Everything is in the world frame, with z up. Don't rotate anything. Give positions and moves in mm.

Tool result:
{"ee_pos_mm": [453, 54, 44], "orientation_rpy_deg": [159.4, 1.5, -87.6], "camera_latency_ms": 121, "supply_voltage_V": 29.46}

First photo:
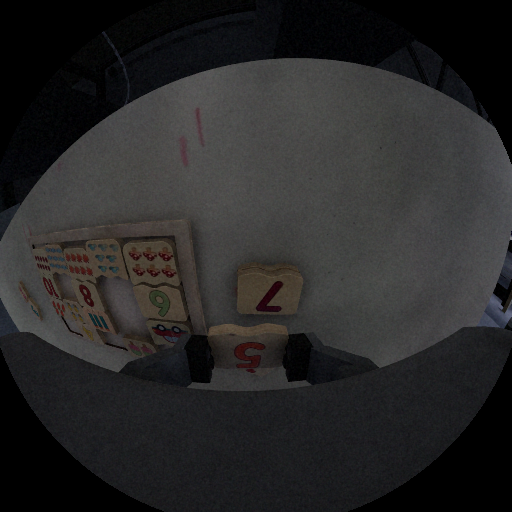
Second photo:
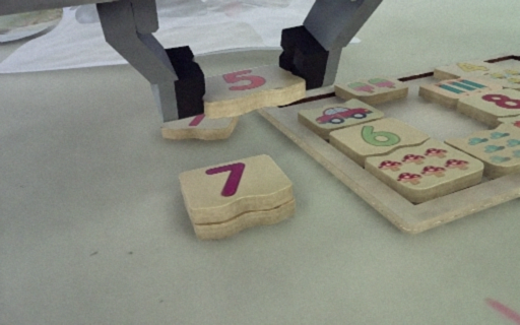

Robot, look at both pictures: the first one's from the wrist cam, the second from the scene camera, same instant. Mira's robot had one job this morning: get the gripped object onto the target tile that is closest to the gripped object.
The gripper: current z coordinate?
44

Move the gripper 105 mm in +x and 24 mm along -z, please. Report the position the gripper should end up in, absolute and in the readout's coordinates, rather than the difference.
[558, 54, 20]

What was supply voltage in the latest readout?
29.46 V

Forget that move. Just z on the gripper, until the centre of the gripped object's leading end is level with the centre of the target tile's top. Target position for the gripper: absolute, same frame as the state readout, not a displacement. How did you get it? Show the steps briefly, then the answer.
Now at [453, 54, 44]
Move by [0, 0, -24]
x: 453 + 0 = 453
y: 54 + 0 = 54
z: 44 - 24 = 20
Final answer: [453, 54, 20]
